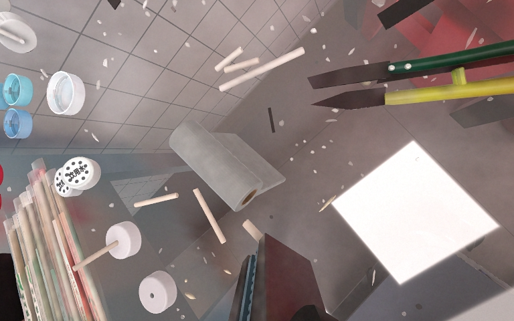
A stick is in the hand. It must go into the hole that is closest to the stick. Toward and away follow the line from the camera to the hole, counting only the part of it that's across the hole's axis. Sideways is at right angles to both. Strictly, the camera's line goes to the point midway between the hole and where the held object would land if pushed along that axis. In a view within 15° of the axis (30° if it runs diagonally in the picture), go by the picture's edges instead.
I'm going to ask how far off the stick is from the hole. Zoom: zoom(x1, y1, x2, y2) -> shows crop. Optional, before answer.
zoom(200, 170, 300, 270)
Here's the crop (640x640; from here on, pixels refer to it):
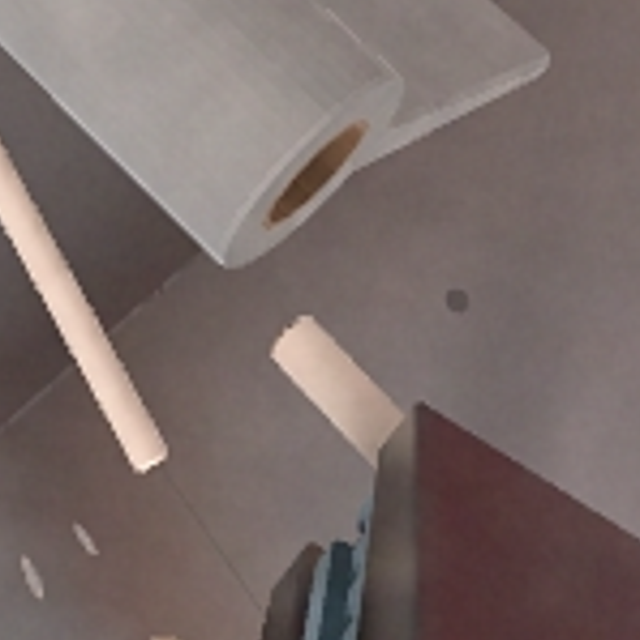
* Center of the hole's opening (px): [316, 174]
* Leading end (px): [288, 333]
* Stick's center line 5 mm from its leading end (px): [332, 380]
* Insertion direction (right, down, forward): [-0.72, -0.64, 0.28]
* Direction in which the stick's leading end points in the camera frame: [-0.68, -0.61, 0.42]
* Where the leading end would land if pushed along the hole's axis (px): [227, 273]
